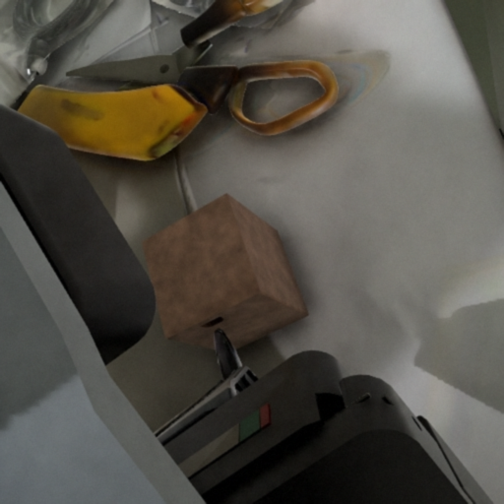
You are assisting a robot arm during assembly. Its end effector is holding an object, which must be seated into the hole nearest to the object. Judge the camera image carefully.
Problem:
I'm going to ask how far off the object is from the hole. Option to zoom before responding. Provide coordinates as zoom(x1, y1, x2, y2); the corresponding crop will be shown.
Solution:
zoom(180, 280, 290, 390)
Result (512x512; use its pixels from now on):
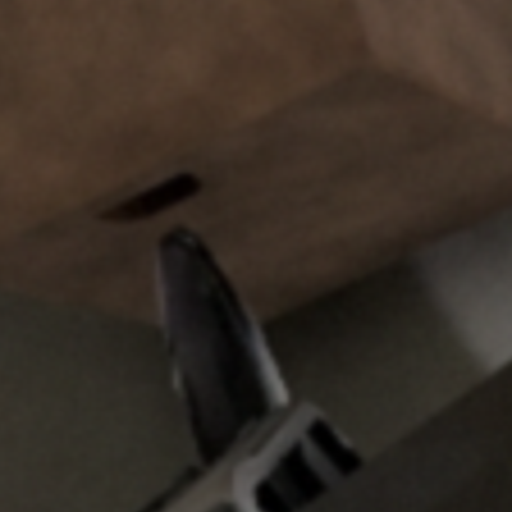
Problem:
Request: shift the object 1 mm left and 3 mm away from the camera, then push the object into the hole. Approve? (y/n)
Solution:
No. That move goes the wrong way. Tilt the object's back end 3° left and 16° away from the camera, pivoting on its leading end. Move the object 1 mm left and 3 mm towards the camera. Then slide it straight in.
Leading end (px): (182, 240)
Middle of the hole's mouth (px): (154, 200)
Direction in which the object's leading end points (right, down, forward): [-0.32, -0.69, 0.65]
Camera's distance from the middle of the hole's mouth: 19.3 cm
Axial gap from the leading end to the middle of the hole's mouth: 3 mm
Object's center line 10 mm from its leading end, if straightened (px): (218, 362)
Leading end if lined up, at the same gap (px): (163, 233)
